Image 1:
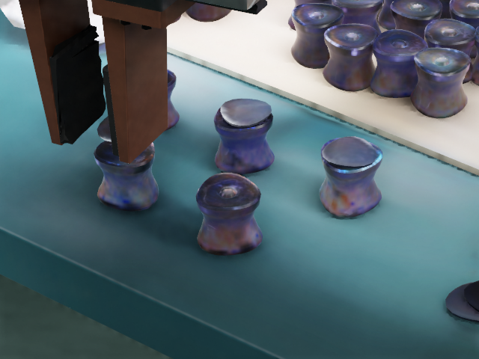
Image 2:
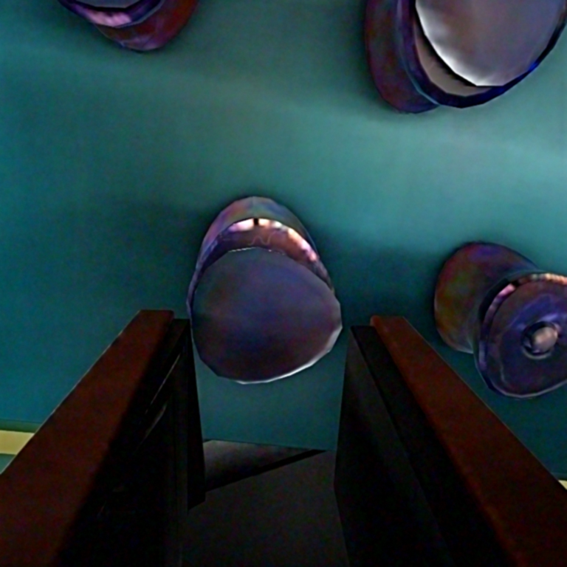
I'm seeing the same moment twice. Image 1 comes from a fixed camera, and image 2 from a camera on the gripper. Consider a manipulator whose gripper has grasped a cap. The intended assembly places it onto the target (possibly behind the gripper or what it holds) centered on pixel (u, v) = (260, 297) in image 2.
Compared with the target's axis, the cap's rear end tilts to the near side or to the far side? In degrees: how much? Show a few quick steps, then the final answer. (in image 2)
Leading end at (263, 317)
10 mm back along its center line: (264, 358)
If it were straight, that would be at (266, 351)
The difference has a component of 6.6 px to the far side
At about 7.84 px/mm, that's 6.6 / 7.84 = 0.8 mm
Its rear end leans asin(0.8 / 10) = 5° that way, so its leading end points to the near side
So: far side, 5°
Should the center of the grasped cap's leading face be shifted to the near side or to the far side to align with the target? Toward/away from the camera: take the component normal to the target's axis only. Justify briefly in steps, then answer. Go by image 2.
Image 2: leading end at (263, 317), target at (260, 297)
Image 1: leading end at (124, 127), target at (125, 149)
Let g be the gap along the axis, d the offset away from image 2's camera, and s the offset to the right in image 2
s ≈ 0.1 mm
In image 2 it looks 2.7 mm out along the axis: 0.35 g + 0.94 d = 2.7
In image 1 it looks 8.1 mm out along the axis: 0.83 g - 0.48 d - 0.27 s = 8.1
Solving: g = 9.4 mm, d = -0.6 mm
So: far side
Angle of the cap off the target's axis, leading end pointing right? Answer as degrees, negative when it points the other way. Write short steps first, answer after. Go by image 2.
Leading end at (263, 317)
10 mm back along its center line: (264, 358)
If it were straight, that would be at (266, 351)
The difference has a component of 2.6 px left
At about 8.75 px/mm, that's 2.6 / 8.75 = 0.3 mm
Its rear end leans asin(0.3 / 10) = 2° that way, so its leading end points right
So: 2
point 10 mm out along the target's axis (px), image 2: (263, 324)
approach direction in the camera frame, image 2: [-0.08, -0.32, 0.94]
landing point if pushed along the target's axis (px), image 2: (261, 293)
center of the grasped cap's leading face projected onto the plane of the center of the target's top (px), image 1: (126, 148)
